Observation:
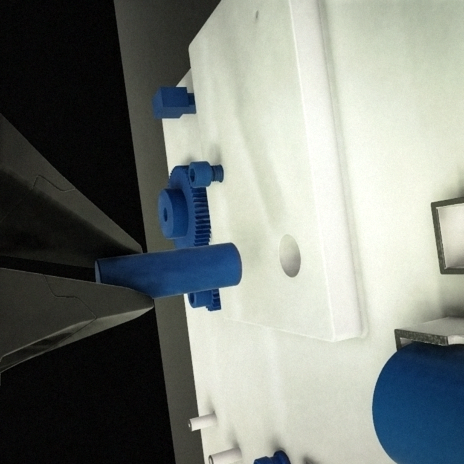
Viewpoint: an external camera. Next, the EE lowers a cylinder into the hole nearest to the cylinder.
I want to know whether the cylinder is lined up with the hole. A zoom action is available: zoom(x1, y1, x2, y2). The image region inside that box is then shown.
zoom(90, 100, 360, 370)
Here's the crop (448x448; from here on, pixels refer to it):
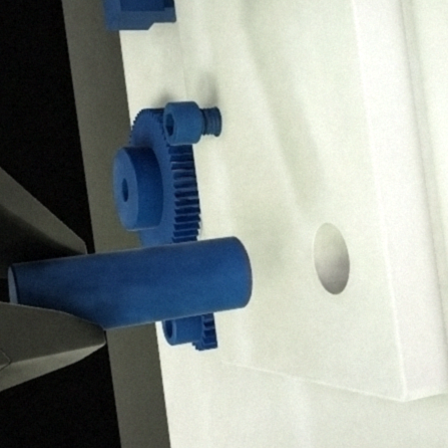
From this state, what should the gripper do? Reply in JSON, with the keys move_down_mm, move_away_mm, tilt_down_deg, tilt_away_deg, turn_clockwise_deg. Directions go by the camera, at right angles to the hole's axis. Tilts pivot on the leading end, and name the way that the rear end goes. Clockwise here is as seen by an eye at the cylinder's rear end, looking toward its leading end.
{"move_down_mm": -0.1, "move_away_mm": -0.1, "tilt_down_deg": 0, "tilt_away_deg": -2, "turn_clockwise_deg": 0}
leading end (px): x=239, y=271
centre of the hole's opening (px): x=329, y=258
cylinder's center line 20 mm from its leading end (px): x=153, y=284
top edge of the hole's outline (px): x=324, y=222
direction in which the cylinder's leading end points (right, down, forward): [0.93, -0.11, 0.36]
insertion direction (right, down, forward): [0.91, -0.10, 0.39]
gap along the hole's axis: 23 mm
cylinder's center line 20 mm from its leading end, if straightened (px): x=153, y=284
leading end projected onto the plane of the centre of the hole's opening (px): x=329, y=258
